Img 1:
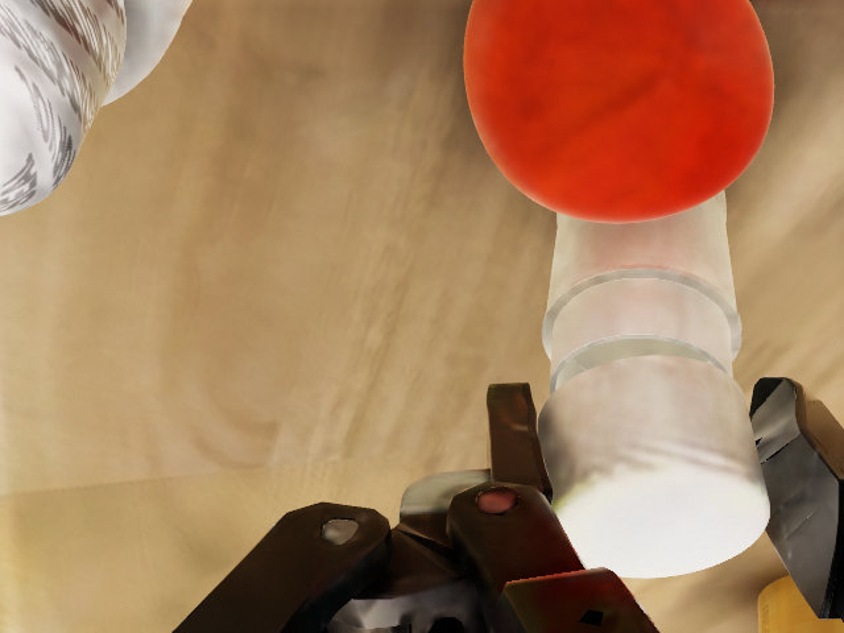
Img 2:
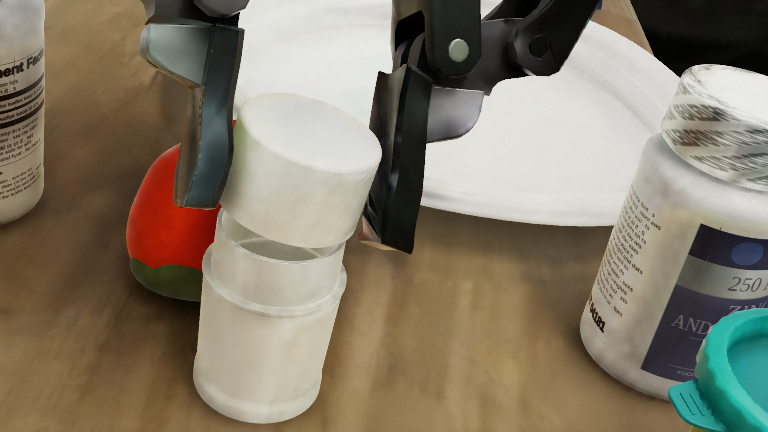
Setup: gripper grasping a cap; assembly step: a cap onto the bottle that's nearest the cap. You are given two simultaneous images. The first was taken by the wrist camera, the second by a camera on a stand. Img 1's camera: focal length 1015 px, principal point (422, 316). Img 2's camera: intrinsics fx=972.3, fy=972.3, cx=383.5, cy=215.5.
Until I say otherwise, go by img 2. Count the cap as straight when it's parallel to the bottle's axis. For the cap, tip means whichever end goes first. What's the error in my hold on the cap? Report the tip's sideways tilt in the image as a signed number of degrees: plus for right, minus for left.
-9°
